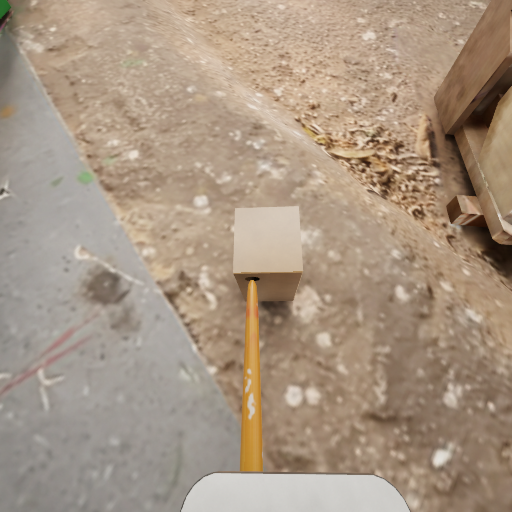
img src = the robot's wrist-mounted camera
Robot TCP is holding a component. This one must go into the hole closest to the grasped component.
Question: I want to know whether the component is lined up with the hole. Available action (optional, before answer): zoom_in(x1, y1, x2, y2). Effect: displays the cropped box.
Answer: zoom_in(190, 250, 290, 350)
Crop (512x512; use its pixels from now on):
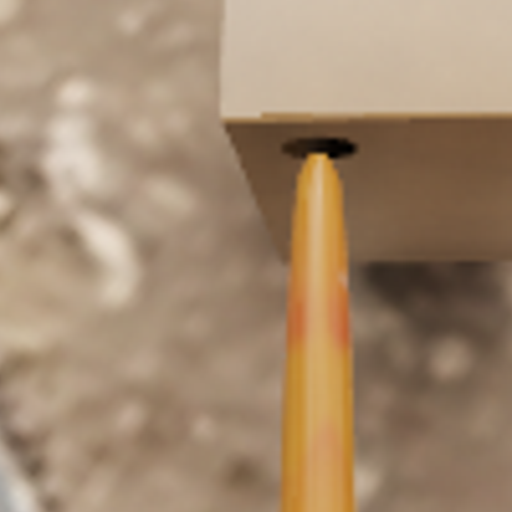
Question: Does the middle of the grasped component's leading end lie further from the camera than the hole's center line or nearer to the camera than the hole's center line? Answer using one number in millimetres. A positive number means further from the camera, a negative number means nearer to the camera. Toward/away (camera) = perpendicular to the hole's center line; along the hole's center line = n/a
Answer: -7.9
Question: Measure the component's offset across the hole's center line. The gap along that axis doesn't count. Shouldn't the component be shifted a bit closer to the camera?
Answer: No
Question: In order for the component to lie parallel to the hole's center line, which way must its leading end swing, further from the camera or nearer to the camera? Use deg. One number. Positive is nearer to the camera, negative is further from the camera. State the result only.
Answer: 0
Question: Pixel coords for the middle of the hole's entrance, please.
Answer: [319, 148]
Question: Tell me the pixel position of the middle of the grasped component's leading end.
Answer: [319, 155]
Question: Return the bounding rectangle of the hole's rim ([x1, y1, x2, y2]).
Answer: [281, 137, 357, 159]
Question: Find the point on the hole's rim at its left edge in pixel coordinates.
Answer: [281, 148]
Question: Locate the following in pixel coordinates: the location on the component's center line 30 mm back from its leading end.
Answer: [317, 448]
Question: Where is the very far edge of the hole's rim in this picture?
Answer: [319, 159]
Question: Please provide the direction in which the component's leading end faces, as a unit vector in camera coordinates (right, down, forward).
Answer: [0.00, -0.93, 0.37]
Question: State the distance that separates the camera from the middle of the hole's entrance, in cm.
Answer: 16.0 cm
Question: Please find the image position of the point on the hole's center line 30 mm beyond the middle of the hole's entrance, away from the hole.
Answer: [318, 424]
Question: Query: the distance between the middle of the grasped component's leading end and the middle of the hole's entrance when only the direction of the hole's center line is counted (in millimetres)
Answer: 3.2 mm
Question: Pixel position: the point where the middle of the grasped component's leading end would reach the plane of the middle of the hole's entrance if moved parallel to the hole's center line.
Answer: [319, 127]
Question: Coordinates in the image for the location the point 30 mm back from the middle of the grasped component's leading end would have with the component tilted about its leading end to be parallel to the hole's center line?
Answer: [318, 449]
